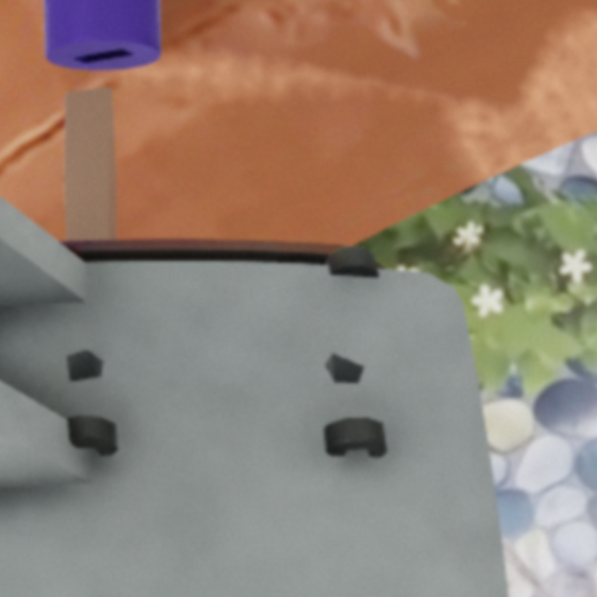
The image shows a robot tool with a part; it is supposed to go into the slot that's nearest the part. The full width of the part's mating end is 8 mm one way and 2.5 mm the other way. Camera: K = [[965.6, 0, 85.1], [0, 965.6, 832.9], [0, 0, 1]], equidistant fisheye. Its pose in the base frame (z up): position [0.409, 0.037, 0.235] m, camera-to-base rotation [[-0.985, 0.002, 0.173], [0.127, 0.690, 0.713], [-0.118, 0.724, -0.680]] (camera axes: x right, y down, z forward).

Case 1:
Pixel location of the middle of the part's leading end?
[88, 90]
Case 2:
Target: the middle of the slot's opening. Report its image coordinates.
[103, 56]
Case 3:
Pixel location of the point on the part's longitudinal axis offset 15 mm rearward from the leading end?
[90, 178]
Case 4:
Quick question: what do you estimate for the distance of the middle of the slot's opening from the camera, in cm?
16.7 cm
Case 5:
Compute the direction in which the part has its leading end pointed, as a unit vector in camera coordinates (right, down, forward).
[-0.02, -0.88, -0.48]
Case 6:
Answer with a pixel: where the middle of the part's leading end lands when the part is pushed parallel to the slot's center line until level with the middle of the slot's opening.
[87, 49]
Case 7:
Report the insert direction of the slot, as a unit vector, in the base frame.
[-0.07, -0.95, -0.30]
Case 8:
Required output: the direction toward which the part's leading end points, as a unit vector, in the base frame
[-0.07, -0.95, -0.31]
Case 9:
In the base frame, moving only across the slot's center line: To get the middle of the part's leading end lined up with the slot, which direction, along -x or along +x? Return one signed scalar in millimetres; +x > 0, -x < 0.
-2
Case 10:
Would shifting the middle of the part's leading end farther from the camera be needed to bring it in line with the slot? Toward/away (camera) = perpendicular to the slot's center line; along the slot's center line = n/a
yes
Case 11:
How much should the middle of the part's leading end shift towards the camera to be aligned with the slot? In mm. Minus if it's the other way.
-4
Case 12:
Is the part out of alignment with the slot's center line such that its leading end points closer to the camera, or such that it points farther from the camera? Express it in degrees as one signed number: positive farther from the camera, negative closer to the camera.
1
